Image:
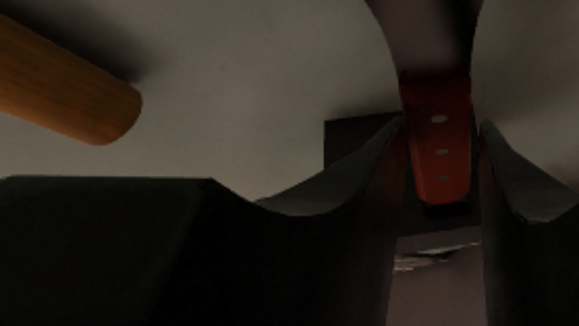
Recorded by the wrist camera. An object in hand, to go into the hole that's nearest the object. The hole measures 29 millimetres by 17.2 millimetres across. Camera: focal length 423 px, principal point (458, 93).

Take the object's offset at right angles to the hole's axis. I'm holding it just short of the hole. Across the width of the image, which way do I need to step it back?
To the right.
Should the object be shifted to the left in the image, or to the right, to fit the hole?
It should be shifted to the right.
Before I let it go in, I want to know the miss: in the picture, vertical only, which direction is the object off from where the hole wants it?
Up
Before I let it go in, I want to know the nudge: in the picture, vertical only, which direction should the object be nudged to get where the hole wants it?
Down
